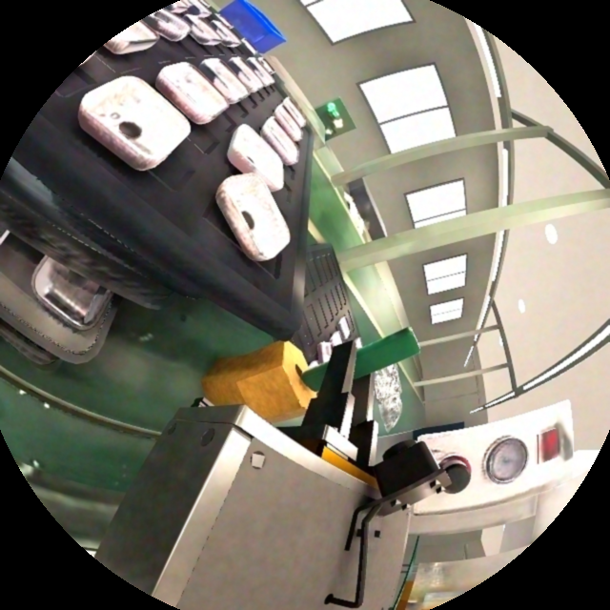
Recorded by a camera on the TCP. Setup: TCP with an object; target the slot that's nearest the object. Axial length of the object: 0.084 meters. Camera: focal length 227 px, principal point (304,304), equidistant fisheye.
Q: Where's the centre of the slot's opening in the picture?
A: (301,375)

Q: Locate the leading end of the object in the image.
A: (308,382)

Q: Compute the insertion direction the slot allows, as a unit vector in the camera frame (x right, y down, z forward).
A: [-0.89, 0.41, 0.17]

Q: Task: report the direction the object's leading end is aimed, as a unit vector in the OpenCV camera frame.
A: [-0.81, 0.43, 0.40]

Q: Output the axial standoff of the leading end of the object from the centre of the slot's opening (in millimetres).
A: 4

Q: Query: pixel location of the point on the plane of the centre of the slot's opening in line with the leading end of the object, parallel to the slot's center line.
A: (303,383)

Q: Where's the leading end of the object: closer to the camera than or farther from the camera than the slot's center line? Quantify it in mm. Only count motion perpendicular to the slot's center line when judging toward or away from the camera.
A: Can't tell exactly from this view: somewhere between 13 mm closer and 2 mm closer. I'd look again from closer, or from another side.

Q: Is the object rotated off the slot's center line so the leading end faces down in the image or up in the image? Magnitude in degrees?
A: 1.0° up

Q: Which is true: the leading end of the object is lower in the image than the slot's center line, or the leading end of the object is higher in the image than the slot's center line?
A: lower

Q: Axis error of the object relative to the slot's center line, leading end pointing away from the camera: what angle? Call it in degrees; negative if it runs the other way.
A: 13.9

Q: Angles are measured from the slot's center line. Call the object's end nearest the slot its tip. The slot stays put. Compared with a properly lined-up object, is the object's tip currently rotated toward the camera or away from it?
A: The tip is rotated 13.9° away from the camera.
